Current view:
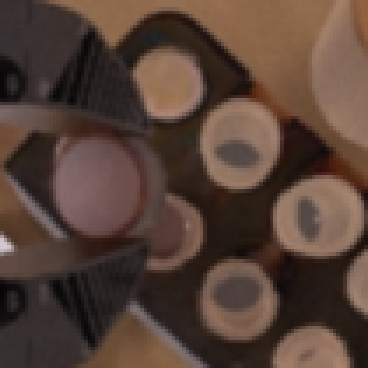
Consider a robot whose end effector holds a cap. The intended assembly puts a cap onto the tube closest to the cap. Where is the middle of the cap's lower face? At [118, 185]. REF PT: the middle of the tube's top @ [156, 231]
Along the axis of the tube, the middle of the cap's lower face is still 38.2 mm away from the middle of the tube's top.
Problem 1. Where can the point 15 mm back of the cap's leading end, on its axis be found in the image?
[96, 186]
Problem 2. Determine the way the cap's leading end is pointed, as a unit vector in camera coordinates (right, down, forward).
[0.08, 0.06, 0.99]
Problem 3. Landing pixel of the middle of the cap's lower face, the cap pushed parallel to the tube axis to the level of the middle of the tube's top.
[136, 192]
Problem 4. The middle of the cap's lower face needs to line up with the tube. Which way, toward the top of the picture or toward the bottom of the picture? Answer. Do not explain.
Down
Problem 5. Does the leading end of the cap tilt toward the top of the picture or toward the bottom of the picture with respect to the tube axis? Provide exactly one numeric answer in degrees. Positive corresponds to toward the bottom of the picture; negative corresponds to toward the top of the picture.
-6.2
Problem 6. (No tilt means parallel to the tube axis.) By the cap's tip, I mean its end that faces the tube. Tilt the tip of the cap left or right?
Left
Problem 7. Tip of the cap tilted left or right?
Right
